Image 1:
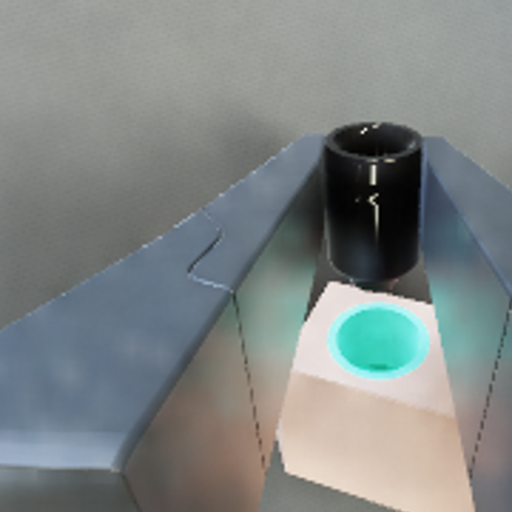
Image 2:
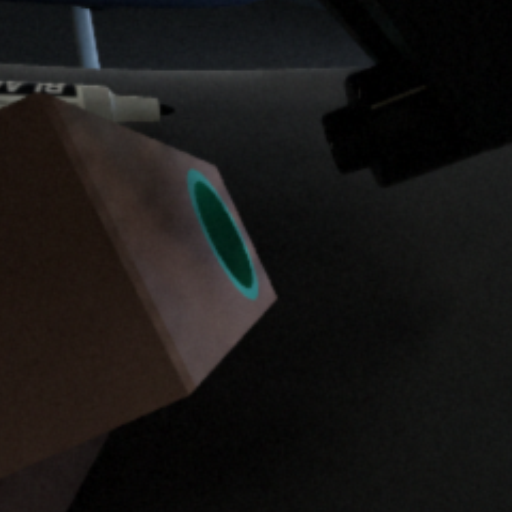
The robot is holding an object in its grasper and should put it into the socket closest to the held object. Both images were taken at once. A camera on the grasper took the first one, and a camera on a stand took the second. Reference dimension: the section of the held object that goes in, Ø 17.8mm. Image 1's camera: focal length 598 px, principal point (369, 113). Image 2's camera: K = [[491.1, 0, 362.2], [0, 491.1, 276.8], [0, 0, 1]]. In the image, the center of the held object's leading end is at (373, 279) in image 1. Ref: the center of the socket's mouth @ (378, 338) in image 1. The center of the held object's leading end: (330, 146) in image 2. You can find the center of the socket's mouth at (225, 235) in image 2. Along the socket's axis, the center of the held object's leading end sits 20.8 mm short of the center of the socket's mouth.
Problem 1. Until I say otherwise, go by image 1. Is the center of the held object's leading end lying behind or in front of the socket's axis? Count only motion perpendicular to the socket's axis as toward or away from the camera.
In front
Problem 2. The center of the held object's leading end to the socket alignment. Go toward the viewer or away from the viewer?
Away
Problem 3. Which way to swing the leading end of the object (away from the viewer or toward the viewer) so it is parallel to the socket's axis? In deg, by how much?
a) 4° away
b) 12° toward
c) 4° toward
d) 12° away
a
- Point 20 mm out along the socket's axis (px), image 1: (379, 263)
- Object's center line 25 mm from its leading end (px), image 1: (374, 161)
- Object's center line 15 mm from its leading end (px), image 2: (421, 114)
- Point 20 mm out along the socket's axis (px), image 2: (341, 183)
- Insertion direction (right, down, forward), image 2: [-0.91, 0.40, 0.01]
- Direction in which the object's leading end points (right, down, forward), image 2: [-0.94, 0.34, -0.02]
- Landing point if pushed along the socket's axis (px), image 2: (208, 201)
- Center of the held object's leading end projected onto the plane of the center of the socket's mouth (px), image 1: (372, 358)
